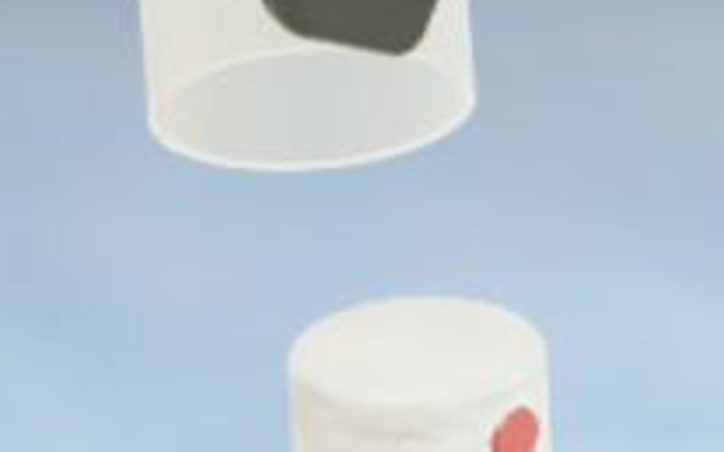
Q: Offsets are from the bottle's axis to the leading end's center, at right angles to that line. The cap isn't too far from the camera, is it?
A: Yes, it is.

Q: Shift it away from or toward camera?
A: Toward

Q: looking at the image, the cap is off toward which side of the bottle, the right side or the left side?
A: the left side

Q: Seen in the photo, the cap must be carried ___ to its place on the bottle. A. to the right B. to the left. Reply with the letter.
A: A

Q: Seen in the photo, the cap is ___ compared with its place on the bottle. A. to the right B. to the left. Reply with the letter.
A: B
